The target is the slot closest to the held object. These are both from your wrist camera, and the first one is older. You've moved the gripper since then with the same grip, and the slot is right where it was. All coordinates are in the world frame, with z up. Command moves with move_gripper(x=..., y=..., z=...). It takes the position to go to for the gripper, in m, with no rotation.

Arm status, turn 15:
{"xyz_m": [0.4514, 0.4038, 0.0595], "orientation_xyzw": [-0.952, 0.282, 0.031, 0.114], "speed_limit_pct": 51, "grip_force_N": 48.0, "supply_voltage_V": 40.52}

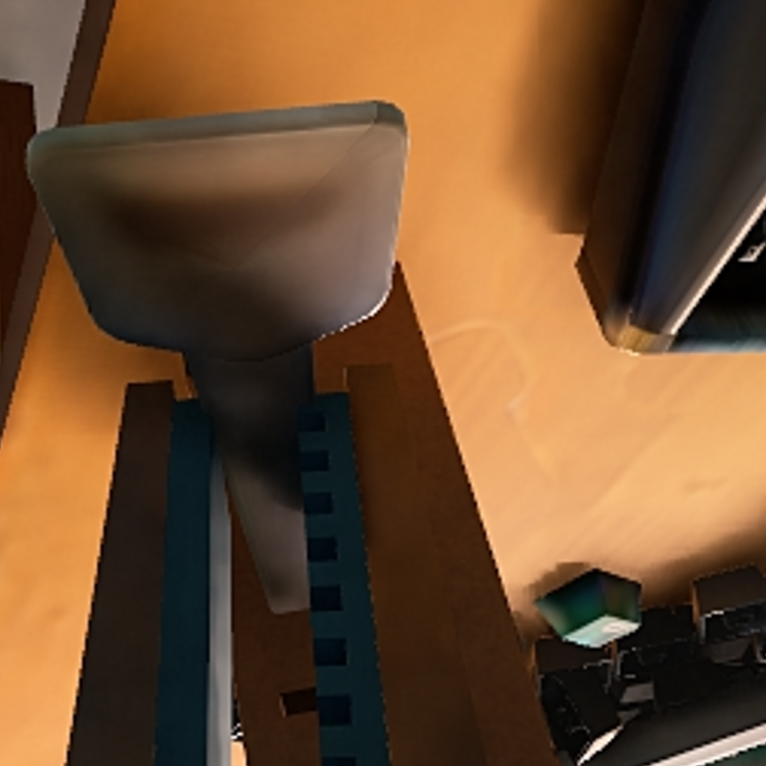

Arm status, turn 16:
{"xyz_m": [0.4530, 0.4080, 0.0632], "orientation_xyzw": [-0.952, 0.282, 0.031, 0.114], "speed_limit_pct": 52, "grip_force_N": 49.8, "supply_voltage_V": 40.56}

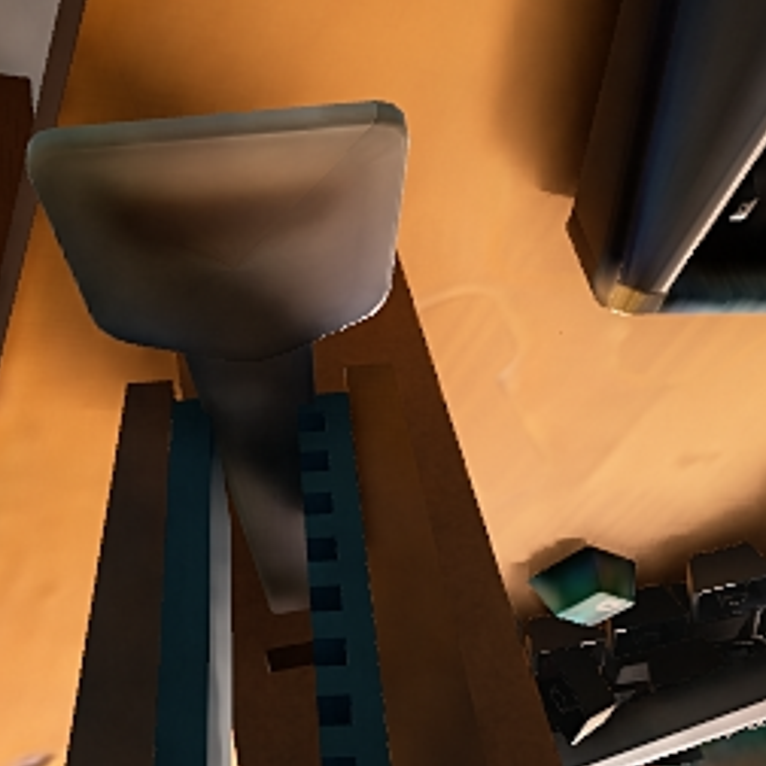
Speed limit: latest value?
52%
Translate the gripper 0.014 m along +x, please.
move_gripper(x=0.4670, y=0.4080, z=0.0632)
